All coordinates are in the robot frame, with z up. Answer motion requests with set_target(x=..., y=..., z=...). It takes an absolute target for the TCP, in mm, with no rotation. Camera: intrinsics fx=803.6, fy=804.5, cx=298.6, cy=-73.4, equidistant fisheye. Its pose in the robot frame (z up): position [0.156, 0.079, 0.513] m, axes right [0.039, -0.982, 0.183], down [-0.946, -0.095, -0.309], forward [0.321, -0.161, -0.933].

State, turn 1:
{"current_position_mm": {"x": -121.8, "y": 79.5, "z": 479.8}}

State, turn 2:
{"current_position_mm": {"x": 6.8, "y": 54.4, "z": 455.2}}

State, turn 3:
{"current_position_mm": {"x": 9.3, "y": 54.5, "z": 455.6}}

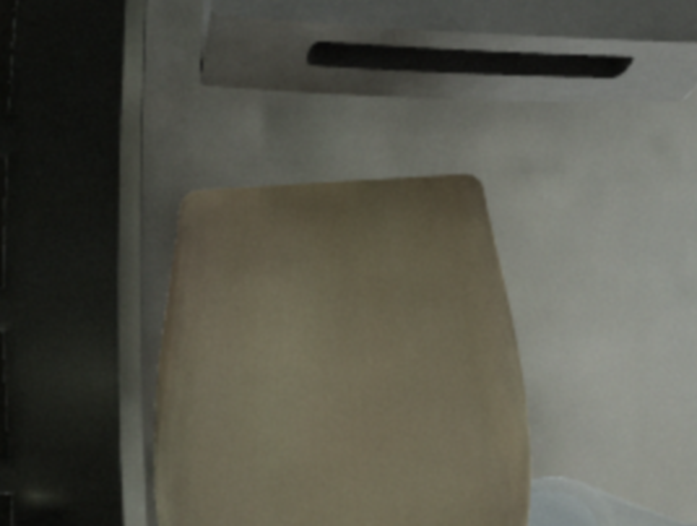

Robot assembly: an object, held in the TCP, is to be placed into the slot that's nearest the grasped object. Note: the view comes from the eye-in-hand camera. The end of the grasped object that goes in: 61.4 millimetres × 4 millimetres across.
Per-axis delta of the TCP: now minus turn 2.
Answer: {"x": 2.5, "y": 0.1, "z": 0.4}
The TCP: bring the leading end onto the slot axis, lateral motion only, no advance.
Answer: set_target(x=20.4, y=31.3, z=481.4)
